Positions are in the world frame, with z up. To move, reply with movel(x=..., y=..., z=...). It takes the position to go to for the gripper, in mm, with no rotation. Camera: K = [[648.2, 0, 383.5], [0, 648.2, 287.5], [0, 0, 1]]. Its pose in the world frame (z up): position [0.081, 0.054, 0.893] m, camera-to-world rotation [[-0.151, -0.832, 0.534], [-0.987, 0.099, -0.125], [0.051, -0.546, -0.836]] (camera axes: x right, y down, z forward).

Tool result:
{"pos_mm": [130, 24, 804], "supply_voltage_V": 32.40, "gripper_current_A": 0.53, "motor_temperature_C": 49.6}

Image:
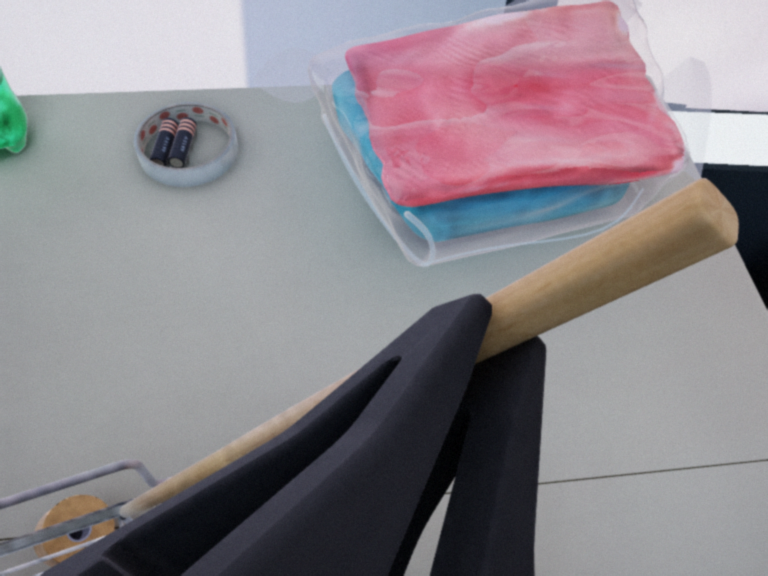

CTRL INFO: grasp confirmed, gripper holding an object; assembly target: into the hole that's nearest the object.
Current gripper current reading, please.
0.53 A
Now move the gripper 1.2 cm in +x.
movel(x=142, y=24, z=804)
